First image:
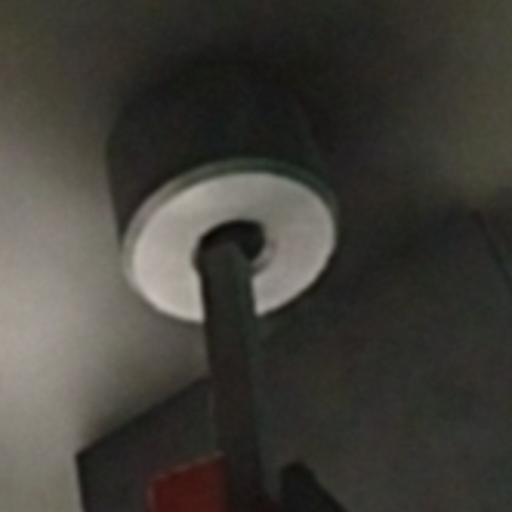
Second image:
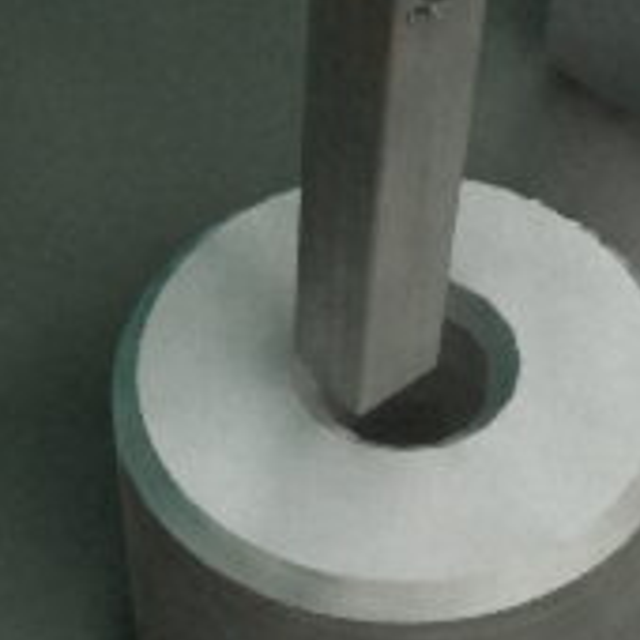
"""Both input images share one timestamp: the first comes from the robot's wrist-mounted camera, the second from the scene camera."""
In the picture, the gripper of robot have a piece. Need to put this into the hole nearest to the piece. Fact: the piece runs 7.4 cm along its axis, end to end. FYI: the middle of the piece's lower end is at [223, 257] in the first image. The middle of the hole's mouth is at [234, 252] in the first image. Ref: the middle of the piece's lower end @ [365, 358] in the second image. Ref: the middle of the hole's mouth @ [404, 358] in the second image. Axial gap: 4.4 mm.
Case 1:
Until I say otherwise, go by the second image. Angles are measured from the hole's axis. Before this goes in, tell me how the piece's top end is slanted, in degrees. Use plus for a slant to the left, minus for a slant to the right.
-2°
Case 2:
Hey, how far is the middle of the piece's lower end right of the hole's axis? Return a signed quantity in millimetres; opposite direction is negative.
-3
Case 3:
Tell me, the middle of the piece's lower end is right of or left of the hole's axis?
Left
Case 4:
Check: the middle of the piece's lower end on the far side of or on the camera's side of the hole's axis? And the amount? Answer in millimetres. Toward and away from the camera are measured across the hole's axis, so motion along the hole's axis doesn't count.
Camera's side, 4 mm
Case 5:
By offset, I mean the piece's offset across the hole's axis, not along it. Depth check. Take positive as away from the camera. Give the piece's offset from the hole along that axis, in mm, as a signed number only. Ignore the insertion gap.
-4
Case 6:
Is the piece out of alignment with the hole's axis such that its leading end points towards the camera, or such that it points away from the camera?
Away
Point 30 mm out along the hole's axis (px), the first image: [266, 369]
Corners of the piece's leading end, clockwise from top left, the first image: [194, 253], [231, 237], [251, 261], [215, 277]
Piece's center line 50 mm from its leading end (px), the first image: [249, 480]
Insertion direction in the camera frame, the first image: [-0.19, -0.77, 0.61]
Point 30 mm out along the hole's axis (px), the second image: [415, 62]
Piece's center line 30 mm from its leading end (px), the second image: [390, 82]
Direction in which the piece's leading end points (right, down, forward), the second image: [-0.11, 0.66, 0.74]
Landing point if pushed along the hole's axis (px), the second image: [364, 396]
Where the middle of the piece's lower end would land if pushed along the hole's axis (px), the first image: [218, 241]
